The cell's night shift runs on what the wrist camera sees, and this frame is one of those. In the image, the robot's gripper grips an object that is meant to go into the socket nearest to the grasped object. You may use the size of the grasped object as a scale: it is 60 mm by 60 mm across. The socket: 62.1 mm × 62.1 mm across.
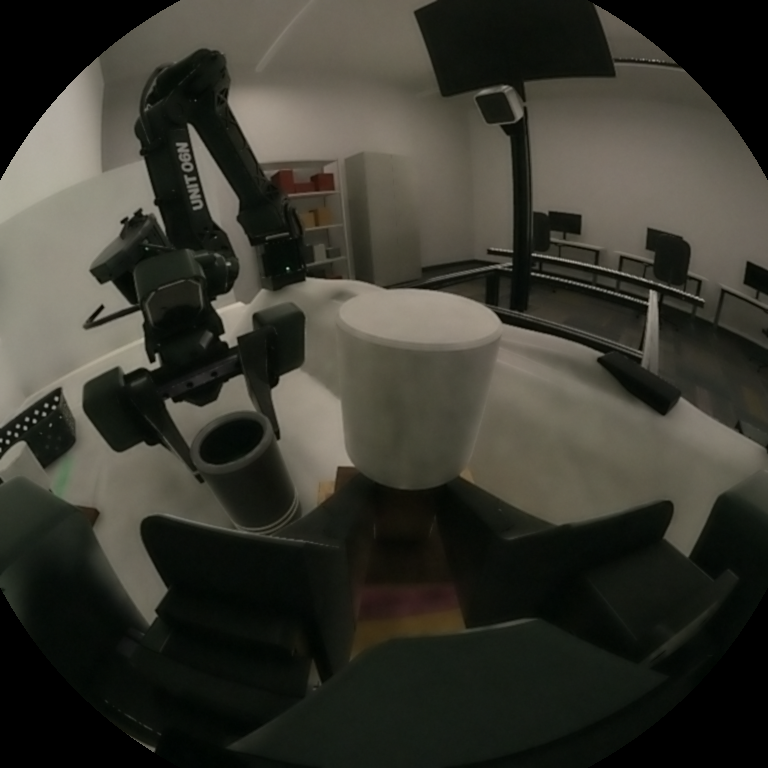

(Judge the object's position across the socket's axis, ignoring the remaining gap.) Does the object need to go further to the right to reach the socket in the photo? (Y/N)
N
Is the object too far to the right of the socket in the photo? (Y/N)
Y
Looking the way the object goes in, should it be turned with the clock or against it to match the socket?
Against it
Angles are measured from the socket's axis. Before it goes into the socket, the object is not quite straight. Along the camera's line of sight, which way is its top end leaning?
Toward the camera
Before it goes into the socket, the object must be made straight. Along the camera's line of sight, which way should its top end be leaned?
Away from the camera
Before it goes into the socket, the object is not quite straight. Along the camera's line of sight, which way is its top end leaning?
Toward the camera
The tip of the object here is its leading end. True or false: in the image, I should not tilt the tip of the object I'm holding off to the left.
True
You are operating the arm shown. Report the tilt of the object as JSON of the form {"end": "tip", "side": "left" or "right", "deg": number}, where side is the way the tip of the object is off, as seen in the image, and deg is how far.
{"end": "tip", "side": "left", "deg": 4.9}
